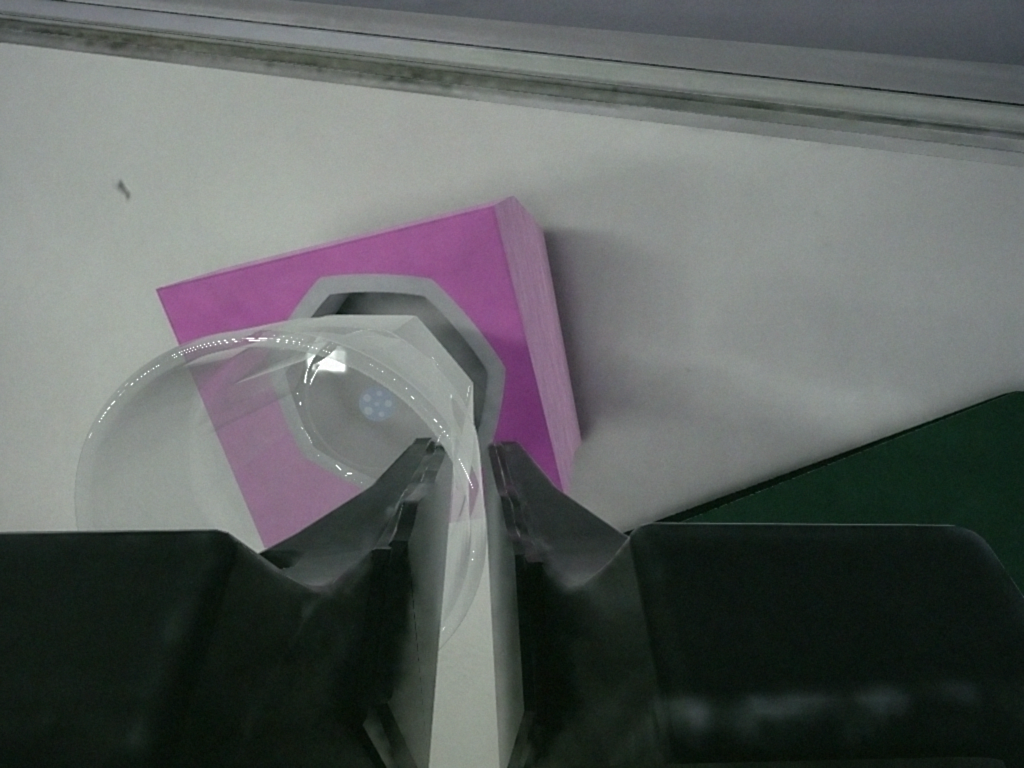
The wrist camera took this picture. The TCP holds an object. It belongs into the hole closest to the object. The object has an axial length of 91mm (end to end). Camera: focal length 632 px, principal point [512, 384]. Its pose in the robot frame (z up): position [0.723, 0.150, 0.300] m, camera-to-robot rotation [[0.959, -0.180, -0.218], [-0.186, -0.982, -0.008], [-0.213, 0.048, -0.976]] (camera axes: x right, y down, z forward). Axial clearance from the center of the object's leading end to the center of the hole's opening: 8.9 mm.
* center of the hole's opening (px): [385, 390]
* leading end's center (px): [377, 402]
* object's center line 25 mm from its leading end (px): [359, 427]
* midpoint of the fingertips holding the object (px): [468, 433]
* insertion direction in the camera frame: [0.15, -0.34, 0.93]
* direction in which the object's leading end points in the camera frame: [0.02, -0.27, 0.96]
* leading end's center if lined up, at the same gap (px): [376, 400]
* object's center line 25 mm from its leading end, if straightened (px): [349, 433]
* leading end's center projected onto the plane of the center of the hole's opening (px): [386, 393]

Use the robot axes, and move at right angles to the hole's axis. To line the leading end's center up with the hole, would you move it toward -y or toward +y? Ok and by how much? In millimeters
1 mm +y

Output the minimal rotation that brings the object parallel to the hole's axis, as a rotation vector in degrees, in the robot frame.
[3, -8, -3]

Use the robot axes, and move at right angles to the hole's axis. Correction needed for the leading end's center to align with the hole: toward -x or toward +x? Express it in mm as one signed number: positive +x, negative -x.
0

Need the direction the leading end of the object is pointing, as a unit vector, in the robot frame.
[-0.14, 0.25, -0.96]

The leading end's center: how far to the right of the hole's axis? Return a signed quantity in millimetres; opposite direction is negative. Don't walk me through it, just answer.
0

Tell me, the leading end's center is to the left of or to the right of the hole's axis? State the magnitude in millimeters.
0 mm

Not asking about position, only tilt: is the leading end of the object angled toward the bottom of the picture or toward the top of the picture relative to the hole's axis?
down

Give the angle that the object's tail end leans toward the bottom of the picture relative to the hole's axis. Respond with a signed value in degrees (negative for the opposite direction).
-5

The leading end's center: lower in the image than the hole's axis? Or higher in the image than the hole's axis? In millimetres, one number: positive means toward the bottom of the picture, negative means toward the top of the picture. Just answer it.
1

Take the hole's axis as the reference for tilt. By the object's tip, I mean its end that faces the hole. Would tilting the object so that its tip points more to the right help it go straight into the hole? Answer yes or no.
yes
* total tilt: 9 degrees
